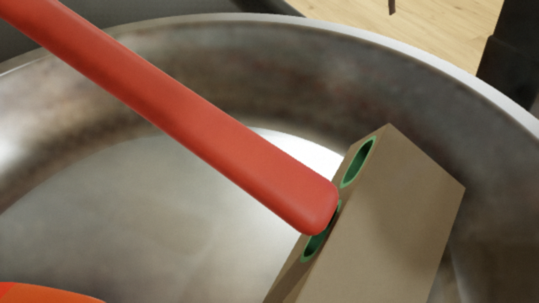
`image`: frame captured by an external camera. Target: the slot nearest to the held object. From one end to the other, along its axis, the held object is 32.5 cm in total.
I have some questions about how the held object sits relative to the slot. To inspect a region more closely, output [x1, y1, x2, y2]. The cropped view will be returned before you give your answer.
[140, 43, 400, 303]
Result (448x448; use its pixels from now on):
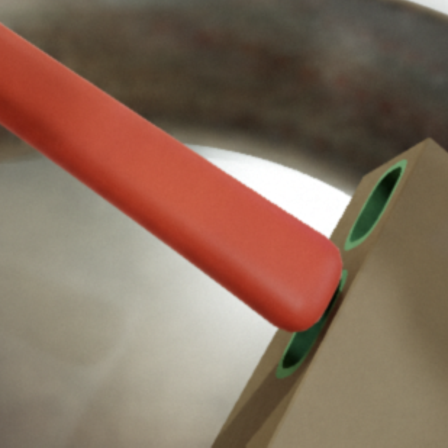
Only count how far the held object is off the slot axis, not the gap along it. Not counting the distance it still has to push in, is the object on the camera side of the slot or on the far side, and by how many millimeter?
On the camera side, 5.4 mm.
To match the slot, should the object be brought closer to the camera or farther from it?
Farther
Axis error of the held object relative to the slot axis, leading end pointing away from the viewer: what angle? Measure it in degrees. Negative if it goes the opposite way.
-5
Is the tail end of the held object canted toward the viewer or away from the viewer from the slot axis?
Away
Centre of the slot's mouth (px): (312, 322)
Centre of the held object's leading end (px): (327, 298)
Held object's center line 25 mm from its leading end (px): (216, 221)
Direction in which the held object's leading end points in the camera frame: [0.82, 0.57, 0.04]
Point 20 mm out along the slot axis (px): (231, 258)
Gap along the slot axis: 2.3 mm
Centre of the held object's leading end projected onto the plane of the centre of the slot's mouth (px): (336, 306)
